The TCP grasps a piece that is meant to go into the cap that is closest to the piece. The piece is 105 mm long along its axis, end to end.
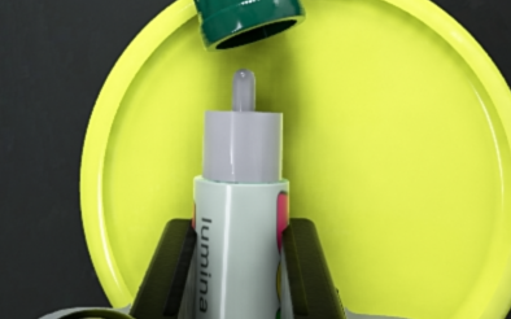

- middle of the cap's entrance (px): (256,35)
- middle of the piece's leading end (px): (244,68)
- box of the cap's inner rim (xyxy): [215, 19, 297, 49]
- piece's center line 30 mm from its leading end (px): (241,246)
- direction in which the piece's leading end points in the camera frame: [0.02, -0.99, 0.11]
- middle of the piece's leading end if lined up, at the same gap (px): (264,61)
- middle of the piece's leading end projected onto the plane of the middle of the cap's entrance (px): (235,42)
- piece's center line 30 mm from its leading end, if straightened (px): (299,239)

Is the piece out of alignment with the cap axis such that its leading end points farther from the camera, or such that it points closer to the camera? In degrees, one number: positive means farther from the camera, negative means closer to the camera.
0

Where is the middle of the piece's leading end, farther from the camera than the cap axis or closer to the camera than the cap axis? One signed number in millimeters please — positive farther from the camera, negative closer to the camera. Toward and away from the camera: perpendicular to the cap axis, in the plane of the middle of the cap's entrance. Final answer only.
0

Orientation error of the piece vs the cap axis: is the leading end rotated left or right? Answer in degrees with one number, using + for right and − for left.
19

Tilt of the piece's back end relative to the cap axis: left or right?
left
